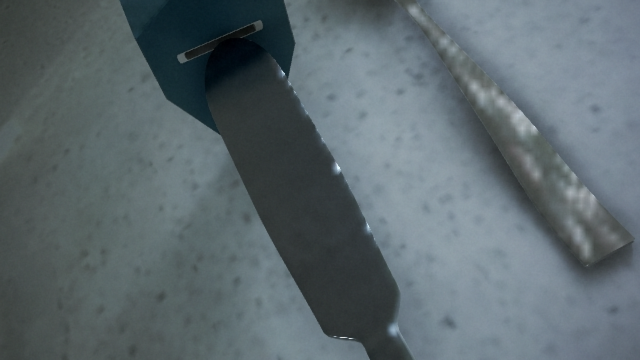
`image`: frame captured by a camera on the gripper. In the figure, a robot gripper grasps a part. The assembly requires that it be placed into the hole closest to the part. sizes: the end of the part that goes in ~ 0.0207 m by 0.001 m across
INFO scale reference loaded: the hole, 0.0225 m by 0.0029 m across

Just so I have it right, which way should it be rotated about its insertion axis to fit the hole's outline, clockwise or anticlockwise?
Clockwise
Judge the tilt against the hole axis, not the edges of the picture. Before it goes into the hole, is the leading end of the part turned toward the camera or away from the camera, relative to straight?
toward
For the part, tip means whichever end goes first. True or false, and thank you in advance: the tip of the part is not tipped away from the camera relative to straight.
True
